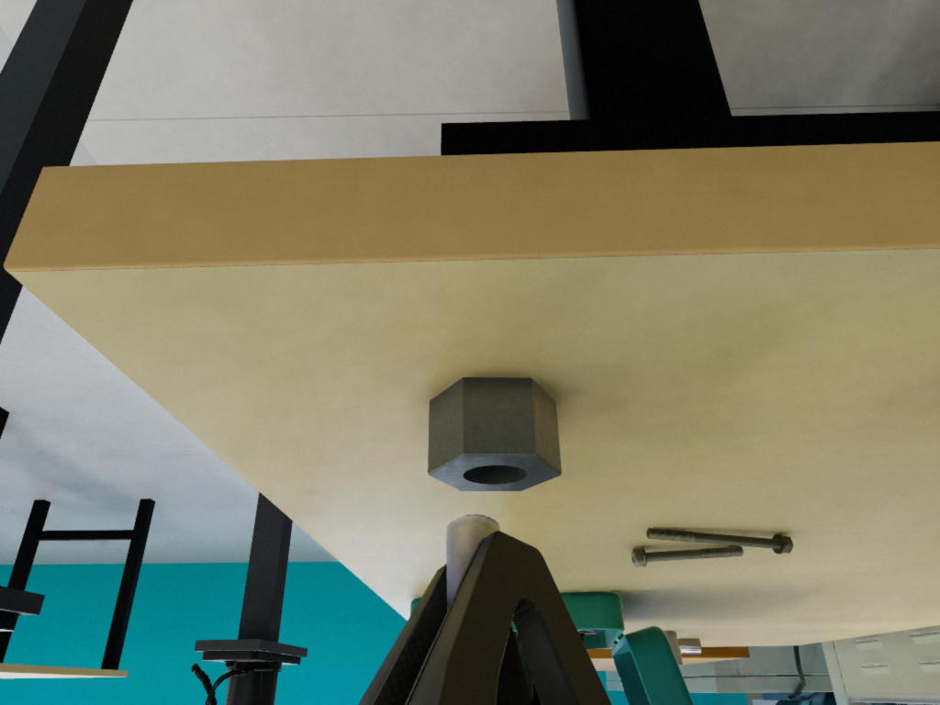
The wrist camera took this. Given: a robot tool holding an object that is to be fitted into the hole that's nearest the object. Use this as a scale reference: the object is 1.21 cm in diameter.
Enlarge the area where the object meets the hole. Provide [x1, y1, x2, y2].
[340, 380, 560, 600]
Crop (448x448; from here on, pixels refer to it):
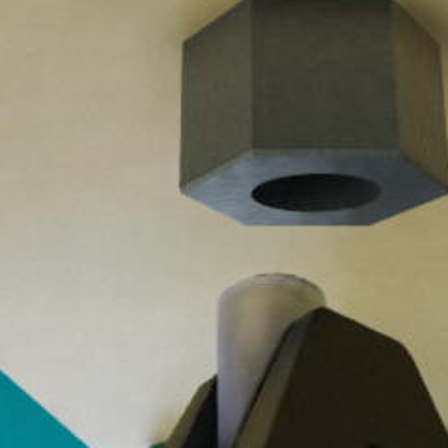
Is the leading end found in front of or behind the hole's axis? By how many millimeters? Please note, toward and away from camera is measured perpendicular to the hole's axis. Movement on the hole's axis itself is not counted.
2.0 mm in front
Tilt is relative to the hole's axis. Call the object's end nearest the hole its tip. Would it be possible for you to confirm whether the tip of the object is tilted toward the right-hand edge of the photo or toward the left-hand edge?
It is tilted toward the left-hand edge.
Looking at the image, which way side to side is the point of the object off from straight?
Left
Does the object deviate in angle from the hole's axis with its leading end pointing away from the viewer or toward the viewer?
Away
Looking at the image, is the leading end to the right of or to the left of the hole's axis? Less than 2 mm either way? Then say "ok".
Left
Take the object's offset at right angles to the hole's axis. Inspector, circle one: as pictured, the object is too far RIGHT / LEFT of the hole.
Left
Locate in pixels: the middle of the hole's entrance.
(316, 193)
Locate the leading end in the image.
(271, 299)
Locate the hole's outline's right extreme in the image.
(381, 192)
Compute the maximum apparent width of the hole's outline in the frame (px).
131
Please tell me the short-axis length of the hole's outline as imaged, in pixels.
39
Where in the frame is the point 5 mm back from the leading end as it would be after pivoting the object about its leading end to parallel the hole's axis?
(271, 345)
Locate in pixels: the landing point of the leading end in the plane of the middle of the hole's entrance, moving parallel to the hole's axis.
(269, 189)
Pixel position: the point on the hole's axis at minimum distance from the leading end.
(319, 302)
